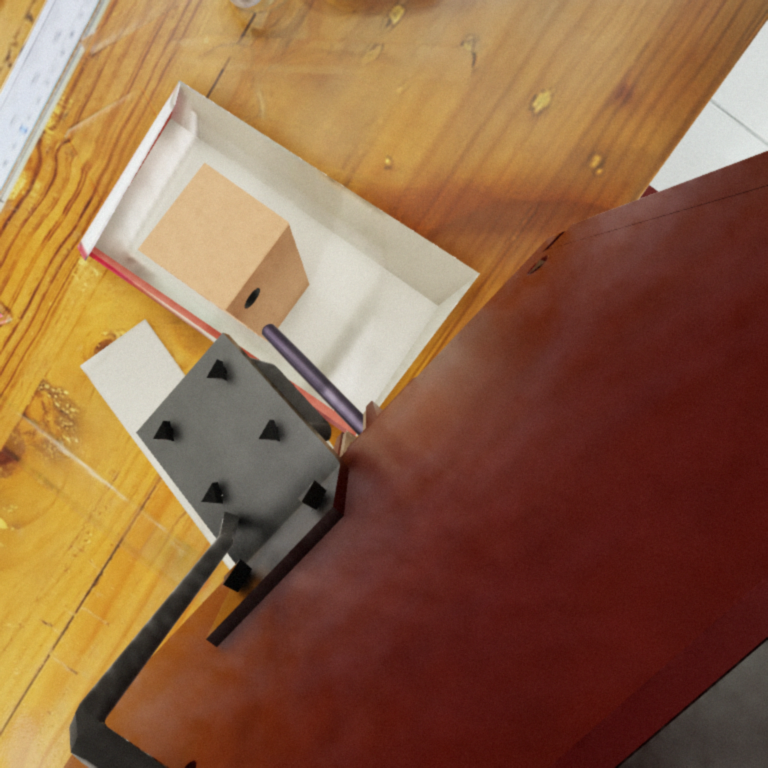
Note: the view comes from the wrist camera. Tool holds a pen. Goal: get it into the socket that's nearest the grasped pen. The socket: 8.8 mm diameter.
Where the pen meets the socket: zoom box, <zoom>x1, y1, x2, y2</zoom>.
<zoom>200, 260, 330, 390</zoom>
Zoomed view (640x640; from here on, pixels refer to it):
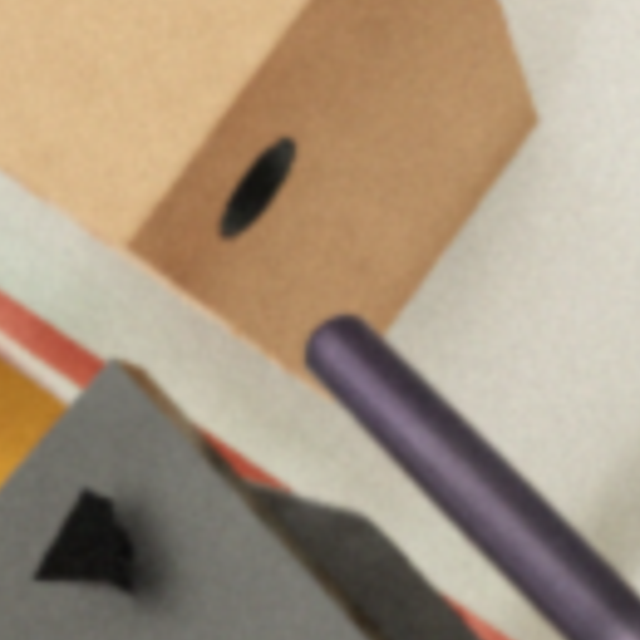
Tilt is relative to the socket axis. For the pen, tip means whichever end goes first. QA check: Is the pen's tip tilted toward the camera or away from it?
The tip is tilted 14° away from the camera.
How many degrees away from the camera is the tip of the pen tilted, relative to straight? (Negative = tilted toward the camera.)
14°
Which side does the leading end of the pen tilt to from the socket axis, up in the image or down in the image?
Up
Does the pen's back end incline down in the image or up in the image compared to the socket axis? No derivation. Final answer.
Down
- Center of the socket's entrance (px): (258, 188)
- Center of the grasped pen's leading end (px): (327, 335)
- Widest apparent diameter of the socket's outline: 106 px
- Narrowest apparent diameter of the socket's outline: 33 px
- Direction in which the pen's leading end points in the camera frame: [-0.70, -0.69, 0.21]
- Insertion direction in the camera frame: [-0.82, -0.57, -0.04]
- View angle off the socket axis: 73 degrees
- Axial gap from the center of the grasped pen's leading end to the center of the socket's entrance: 11.9 mm
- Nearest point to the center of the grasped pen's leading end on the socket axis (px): (374, 270)
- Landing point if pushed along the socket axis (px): (211, 254)
